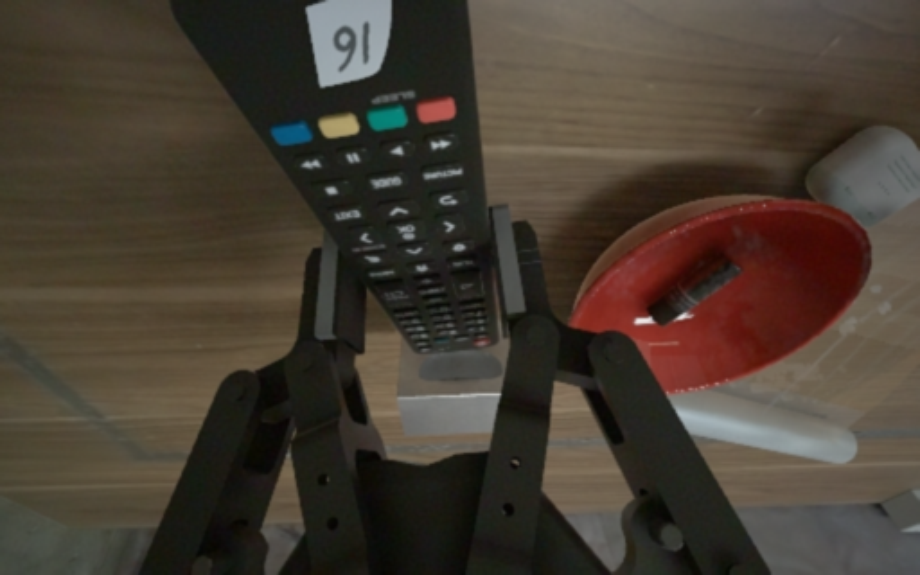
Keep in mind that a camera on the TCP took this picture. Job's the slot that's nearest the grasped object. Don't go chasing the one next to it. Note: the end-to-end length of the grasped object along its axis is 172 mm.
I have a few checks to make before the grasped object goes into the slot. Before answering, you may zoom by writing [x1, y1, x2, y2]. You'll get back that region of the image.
[250, 10, 760, 520]
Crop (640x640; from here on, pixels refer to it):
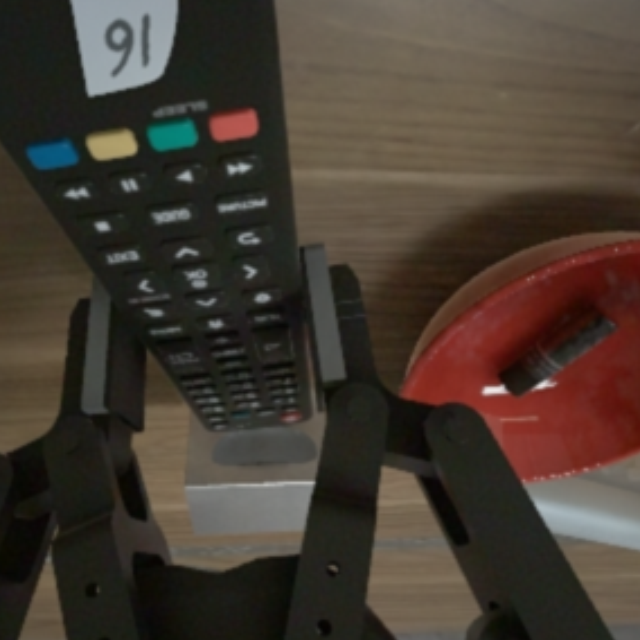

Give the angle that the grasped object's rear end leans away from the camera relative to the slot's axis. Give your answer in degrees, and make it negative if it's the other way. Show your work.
Leading end at (259, 415)
50 mm back along its center line: (239, 357)
If it were straight, that would be at (258, 324)
The difference has a component of 27.9 px nearer to the camera
At about 2.05 px/mm, that's 27.9 / 2.05 = 13.6 mm
Its rear end leans asin(13.6 / 50) = 16° that way, so its leading end points further from the camera
Answer: -16

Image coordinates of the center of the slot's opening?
(264, 445)

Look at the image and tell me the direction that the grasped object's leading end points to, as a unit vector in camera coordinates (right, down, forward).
[0.13, 0.50, 0.86]

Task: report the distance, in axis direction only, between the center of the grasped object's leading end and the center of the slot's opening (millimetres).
21.7 mm

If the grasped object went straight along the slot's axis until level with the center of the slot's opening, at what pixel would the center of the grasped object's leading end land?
(260, 446)
